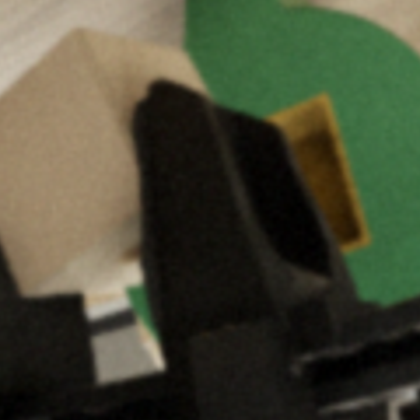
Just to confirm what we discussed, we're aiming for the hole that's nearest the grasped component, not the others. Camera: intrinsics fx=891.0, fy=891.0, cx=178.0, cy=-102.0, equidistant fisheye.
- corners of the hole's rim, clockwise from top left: [193, 153], [322, 101], [362, 239], [222, 285]
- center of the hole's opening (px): [273, 194]

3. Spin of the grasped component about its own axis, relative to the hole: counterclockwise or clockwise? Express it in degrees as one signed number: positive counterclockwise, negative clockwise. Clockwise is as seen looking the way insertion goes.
13

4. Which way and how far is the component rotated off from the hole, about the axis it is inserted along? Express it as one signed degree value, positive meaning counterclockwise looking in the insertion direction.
+13°

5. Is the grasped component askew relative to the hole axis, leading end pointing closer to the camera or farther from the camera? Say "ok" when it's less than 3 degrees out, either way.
ok

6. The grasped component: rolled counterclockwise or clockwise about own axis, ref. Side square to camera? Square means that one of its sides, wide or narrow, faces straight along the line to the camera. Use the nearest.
counterclockwise

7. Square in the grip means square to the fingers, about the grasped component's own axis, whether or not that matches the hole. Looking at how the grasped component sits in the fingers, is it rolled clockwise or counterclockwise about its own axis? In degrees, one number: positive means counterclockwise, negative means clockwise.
14

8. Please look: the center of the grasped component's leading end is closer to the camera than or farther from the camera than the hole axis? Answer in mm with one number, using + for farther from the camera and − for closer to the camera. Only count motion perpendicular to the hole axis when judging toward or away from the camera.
1.4

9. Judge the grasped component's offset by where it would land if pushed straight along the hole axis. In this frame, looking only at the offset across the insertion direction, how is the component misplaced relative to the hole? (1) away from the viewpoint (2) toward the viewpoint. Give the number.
1
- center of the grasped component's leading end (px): [163, 170]
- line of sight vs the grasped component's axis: 36 degrees
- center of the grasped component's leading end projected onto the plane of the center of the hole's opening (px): [264, 201]
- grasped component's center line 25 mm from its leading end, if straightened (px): [74, 142]
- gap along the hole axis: 40.4 mm
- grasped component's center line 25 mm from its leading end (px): [65, 166]
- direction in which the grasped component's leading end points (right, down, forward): [0.57, 0.26, 0.78]

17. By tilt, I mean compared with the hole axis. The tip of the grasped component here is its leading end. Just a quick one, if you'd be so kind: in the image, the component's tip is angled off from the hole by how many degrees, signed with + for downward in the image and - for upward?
-9°

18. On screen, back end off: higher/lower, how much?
Lower, 9°
